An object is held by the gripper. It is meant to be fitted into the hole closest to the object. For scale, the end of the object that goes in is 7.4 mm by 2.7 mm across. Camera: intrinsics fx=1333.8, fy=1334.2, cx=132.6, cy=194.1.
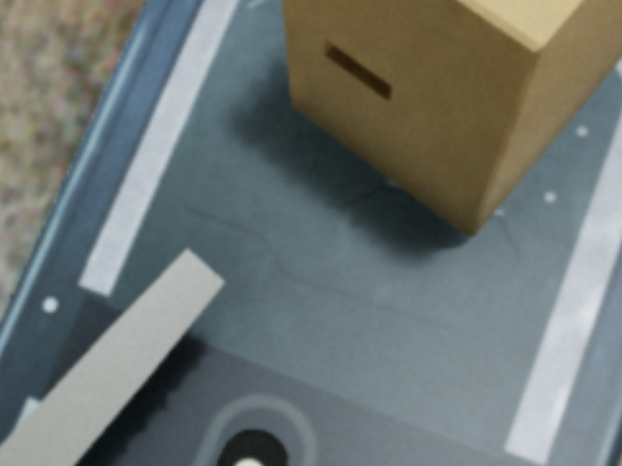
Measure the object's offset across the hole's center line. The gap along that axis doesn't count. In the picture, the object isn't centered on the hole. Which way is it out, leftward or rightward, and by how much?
Rightward, 1.4 mm
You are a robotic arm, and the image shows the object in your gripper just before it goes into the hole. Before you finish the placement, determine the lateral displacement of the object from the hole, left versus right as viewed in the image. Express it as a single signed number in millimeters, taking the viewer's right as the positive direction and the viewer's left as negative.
+1.4 mm
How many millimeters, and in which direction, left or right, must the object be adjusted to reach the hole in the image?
1.4 mm, left
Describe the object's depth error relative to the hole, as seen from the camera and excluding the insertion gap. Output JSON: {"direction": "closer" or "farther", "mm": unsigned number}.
{"direction": "farther", "mm": 1.9}
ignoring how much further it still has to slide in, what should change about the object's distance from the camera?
make it closer
